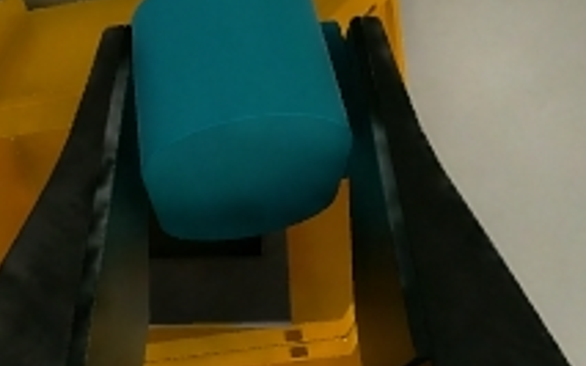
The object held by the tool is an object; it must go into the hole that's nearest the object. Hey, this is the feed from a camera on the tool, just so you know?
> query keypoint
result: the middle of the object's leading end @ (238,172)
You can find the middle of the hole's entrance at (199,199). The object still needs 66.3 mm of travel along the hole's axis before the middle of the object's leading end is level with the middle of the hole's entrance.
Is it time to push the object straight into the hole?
No. Swing the object's back end 6° toward the bottom of the picture, pivoting on its leading end. Twist it 9° clockwise, as seen from its back end. Shift the object 15 mm to the left and 9 mm toward the top of the picture. Then slide it straight in.
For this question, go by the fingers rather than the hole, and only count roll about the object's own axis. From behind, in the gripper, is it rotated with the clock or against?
against
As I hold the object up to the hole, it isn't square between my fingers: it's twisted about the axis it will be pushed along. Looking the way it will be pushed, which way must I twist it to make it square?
Clockwise
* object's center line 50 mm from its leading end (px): (234,74)
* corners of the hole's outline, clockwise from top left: (141,147), (258,145), (262,256), (135,258)
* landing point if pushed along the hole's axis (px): (244,226)
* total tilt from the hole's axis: 6°
